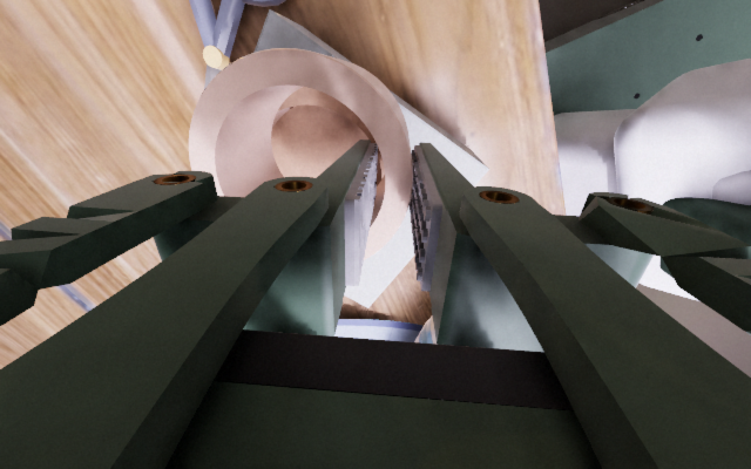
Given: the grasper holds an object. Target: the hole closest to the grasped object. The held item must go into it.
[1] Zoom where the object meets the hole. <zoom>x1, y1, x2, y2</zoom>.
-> <zoom>170, 0, 520, 350</zoom>
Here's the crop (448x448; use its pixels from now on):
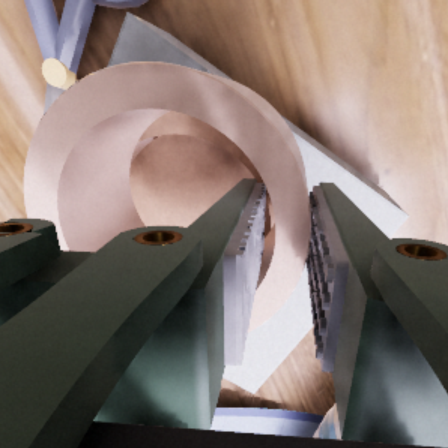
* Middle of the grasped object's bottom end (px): (205, 191)
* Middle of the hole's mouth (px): (184, 228)
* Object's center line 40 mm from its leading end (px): (176, 220)
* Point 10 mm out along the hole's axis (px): (178, 235)
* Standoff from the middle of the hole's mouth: 19.6 mm
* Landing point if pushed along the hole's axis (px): (214, 181)
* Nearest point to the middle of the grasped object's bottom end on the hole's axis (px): (172, 242)
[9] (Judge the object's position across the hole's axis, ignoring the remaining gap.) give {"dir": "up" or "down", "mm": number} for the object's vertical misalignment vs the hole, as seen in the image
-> {"dir": "up", "mm": 21.7}
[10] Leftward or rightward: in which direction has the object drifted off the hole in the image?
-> Rightward
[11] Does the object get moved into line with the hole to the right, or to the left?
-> left
